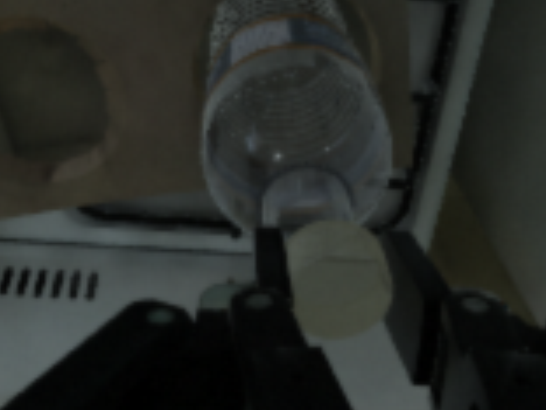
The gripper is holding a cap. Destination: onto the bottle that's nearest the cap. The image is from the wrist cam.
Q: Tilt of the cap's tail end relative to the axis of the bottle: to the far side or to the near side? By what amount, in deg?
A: 1.9 deg to the near side

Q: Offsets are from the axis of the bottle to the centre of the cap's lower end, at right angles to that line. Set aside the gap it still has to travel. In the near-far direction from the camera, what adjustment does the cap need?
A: Move it nearer the camera.

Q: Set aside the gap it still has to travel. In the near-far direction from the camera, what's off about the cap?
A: It's too far from the camera.
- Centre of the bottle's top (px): [308, 228]
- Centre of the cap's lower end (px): [330, 266]
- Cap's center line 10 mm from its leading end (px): [336, 290]
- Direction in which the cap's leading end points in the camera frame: [-0.02, -0.46, 0.89]
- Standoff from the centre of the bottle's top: 14 mm
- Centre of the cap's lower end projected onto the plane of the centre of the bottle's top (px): [324, 235]
